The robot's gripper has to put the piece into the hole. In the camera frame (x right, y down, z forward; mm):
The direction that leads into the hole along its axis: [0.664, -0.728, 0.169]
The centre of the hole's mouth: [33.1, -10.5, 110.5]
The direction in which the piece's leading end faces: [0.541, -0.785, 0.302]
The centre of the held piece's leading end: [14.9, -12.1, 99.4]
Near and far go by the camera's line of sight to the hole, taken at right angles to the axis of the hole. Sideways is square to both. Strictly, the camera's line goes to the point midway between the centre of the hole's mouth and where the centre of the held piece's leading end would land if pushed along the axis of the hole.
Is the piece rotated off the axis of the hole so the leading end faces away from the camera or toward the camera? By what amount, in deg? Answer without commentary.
Away, 7°

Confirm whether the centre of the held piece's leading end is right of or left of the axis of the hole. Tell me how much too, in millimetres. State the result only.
Left, 13.5 mm

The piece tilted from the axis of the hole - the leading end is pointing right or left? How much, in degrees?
Left, 8°

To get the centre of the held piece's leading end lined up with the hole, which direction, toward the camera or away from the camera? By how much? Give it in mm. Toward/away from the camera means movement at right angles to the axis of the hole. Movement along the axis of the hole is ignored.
Away, 10.5 mm
